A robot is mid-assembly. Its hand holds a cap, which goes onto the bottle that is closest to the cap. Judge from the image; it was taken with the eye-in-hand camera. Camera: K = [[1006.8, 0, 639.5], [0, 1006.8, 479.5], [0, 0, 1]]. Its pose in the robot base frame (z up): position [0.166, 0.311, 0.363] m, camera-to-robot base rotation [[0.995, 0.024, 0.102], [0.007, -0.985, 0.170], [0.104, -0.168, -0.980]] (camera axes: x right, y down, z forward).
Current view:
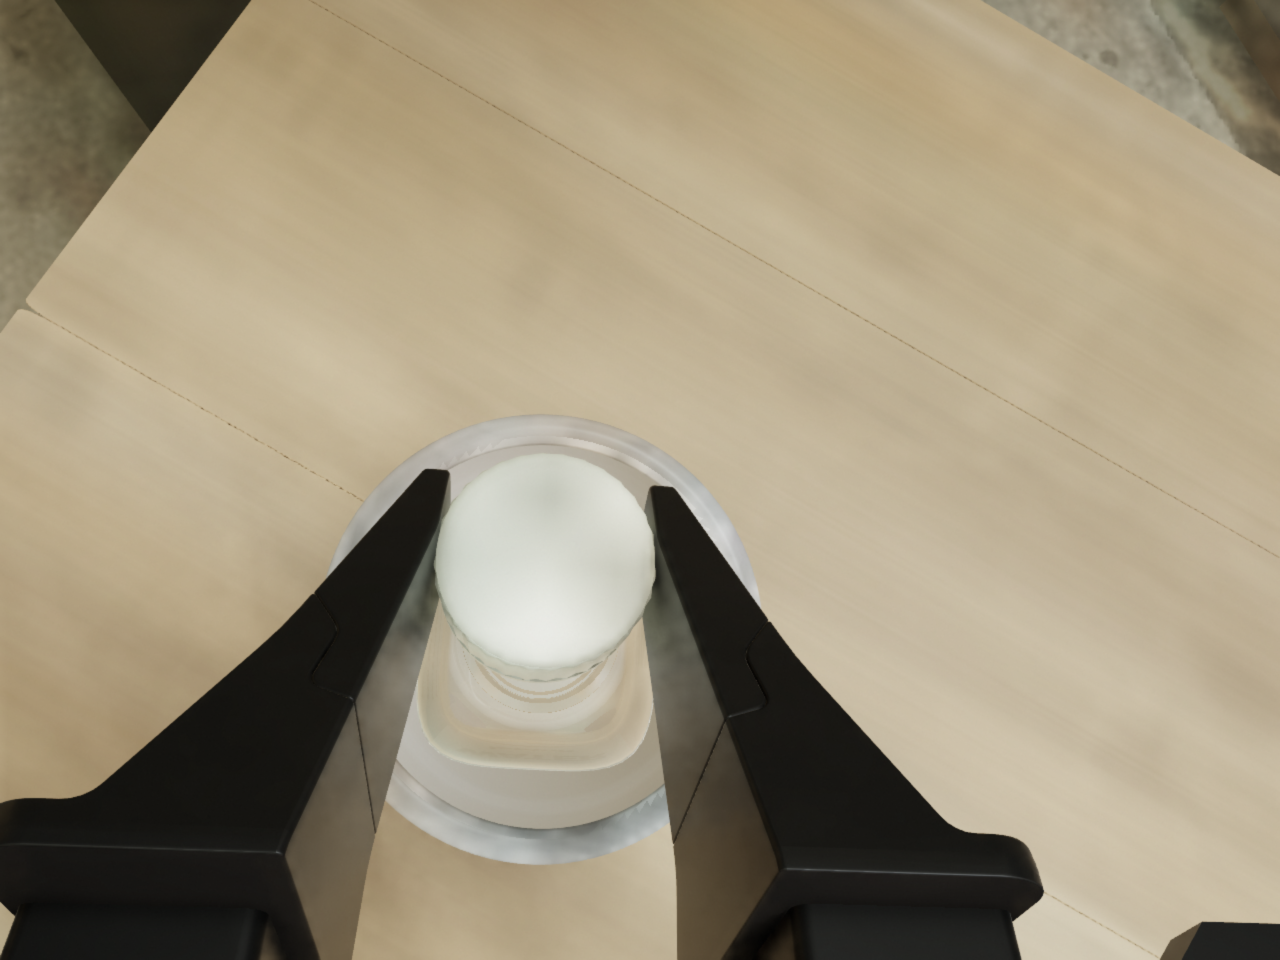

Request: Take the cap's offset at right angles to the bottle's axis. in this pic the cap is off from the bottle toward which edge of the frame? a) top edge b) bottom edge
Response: a
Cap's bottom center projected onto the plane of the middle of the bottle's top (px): (541, 586)
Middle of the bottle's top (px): (542, 629)
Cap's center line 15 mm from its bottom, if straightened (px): (542, 574)

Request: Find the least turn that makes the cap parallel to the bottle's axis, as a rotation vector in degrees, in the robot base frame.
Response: [7, -2, 0]

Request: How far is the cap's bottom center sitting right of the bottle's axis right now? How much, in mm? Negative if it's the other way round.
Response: -0.2
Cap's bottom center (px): (541, 581)

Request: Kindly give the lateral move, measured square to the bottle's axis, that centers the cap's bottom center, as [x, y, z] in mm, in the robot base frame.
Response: [0.3, -7.4, 0.0]

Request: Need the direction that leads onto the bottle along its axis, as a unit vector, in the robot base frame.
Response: [0.00, 0.00, -1.00]

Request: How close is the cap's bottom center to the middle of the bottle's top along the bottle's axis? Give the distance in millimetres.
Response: Can't tell exactly when looking along the axis: probably 3 to 22 mm. A look from the side would settle it.

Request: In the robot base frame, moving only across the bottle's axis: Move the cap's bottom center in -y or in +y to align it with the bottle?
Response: -y

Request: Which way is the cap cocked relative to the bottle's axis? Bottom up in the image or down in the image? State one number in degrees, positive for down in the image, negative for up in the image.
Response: 7

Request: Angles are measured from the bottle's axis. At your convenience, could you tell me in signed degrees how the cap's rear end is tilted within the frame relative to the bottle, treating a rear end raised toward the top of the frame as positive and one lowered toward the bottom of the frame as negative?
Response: +7°

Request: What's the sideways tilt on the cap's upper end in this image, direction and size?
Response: Right, 2°

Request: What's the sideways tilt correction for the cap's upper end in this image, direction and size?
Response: Left, 2°
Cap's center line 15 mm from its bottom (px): (545, 562)
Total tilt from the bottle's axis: 7 degrees
